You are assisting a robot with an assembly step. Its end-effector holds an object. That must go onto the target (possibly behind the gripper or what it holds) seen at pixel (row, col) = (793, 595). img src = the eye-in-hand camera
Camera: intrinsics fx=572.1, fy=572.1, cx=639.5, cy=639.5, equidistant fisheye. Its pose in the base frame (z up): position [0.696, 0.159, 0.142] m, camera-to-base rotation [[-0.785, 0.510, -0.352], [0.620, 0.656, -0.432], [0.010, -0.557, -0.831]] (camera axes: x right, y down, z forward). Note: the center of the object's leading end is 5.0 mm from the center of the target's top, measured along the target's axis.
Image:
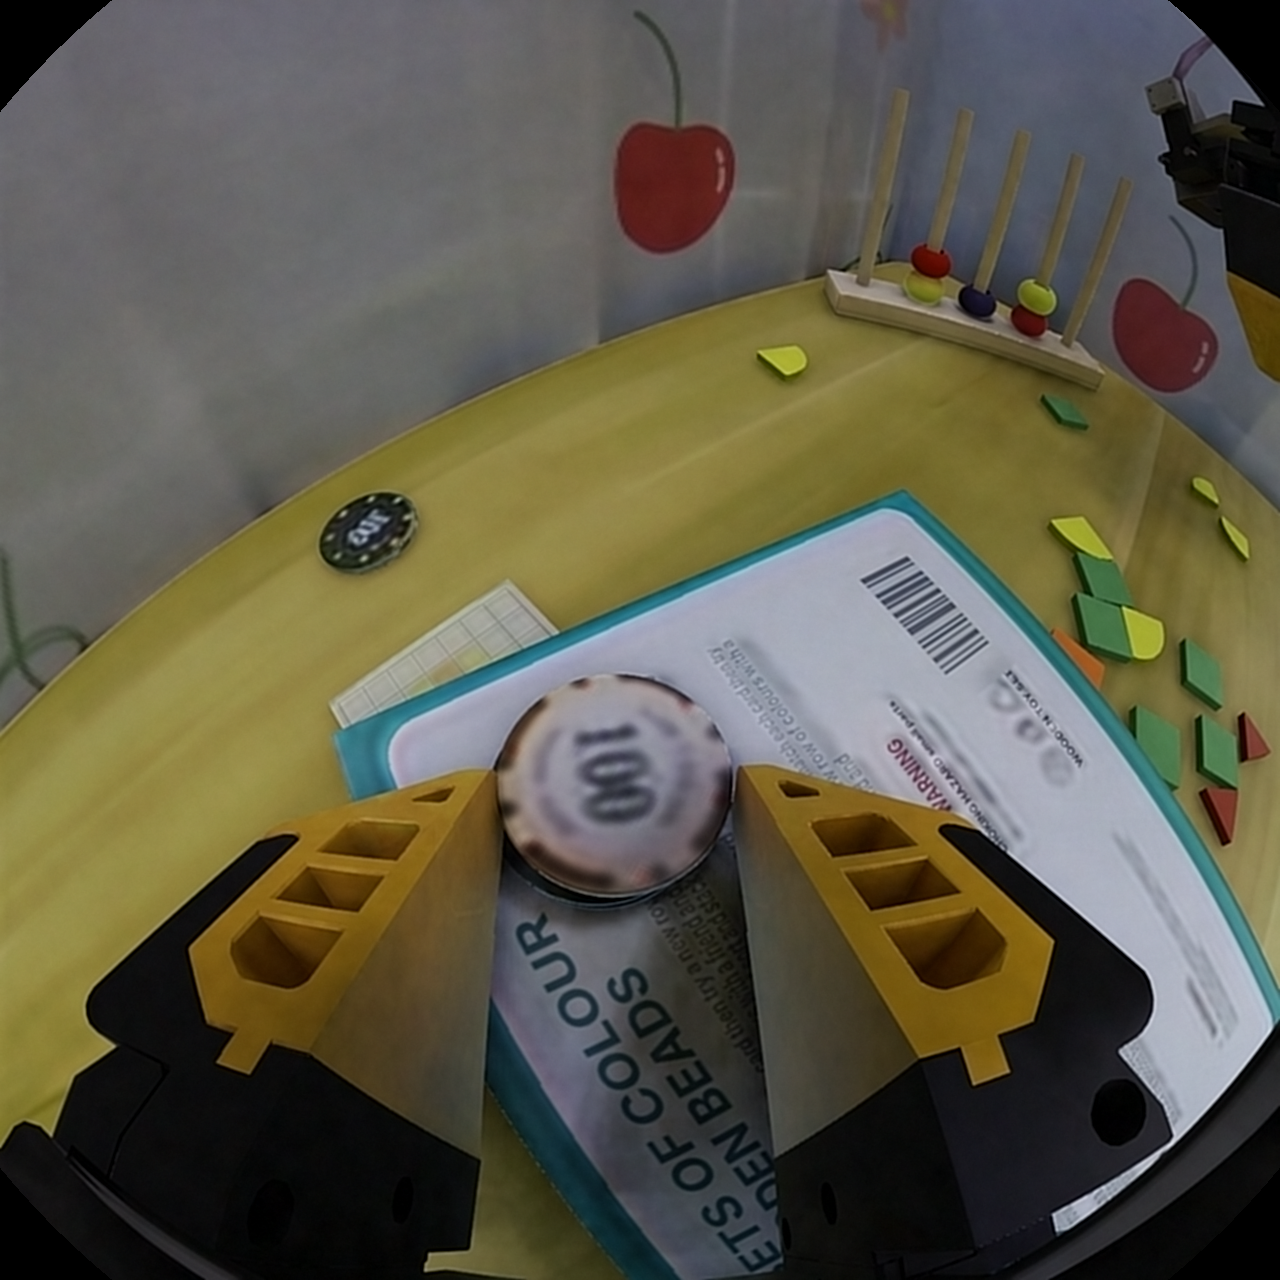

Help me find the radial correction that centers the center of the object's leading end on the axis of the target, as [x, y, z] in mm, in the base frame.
[2.9, -1.9, 0.0]
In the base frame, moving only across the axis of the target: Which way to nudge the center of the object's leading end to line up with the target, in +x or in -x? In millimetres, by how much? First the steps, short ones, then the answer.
Move right ≈ -3.5 mm, along [-0.87, 0.49, 0.00]
Move away from the camera ≈ 0.2 mm, along [-0.49, -0.87, 0.00]
x: -3.5 × -0.87 + 0.2 × -0.49 = 2.9 mm
=> 2.9 mm +x
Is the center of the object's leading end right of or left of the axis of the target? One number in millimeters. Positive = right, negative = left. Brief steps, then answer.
Leading end at [613, 782], target at [595, 793]
Gap along the axis ≈ 5.0 mm
Pushed straight on, it lands at [614, 791]
Its miss has a component of 19.4 px right
Scale that way ≈ 5.59 px/mm
Offset = 19.4 / 5.59 = 3.5 mm
=> 3.5
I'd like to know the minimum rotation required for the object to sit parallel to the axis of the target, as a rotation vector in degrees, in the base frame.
[-1, -1, 0]
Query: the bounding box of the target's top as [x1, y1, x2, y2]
[486, 695, 707, 904]
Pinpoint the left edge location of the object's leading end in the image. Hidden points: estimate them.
[499, 796]
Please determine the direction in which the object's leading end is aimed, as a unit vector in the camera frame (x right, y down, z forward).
[0.01, 0.56, 0.83]
